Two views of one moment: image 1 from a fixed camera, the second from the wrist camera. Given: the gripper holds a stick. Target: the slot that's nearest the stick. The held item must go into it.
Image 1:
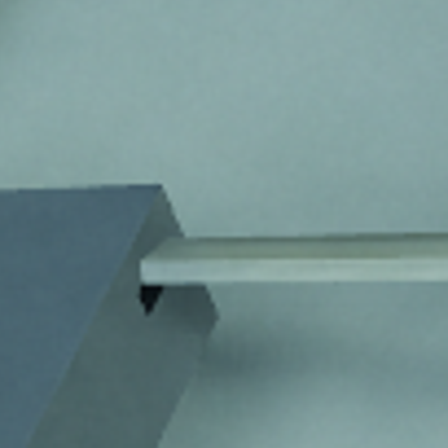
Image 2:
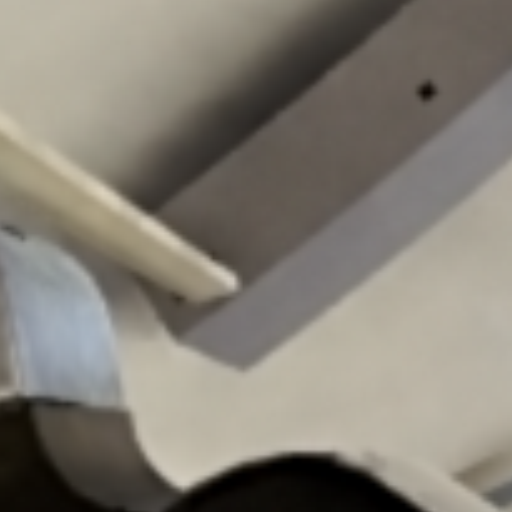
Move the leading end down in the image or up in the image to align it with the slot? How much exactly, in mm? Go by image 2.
Up, 2.7 mm
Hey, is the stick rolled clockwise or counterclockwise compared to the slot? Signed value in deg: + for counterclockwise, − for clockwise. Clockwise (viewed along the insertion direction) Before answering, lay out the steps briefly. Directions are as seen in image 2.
Across its leading end, its midline runs from (191, 296) to (236, 282)
Matched to the slot, that would run from (194, 304) to (233, 275)
So it's rolled about 21° clockwise
Answer: -21
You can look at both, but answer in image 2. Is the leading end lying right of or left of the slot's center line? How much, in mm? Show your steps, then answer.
Leading end at (214, 289), slot at (195, 278)
Gap along the axis ≈ 1.8 mm
Pushed straight in, it lands at (217, 291)
Its miss has a component of 19.4 px right
Scale that way ≈ 7.15 px/mm
Offset = 19.4 / 7.15 = 2.7 mm
Answer: Right, 2.7 mm
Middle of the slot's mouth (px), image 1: (157, 278)
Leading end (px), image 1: (156, 260)
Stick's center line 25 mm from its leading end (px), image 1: (401, 258)
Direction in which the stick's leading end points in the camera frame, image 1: [-0.85, -0.01, 0.53]
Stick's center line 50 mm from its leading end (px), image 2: (108, 218)
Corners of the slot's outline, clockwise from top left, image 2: (166, 286), (212, 252), (224, 270), (178, 304)
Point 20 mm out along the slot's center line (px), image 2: (156, 254)
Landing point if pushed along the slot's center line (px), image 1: (139, 261)
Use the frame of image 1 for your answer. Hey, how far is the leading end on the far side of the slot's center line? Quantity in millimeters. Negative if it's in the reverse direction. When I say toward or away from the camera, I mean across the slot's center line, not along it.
-3.5
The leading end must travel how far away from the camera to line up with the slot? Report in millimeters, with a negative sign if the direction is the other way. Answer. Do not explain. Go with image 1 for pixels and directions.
3.5
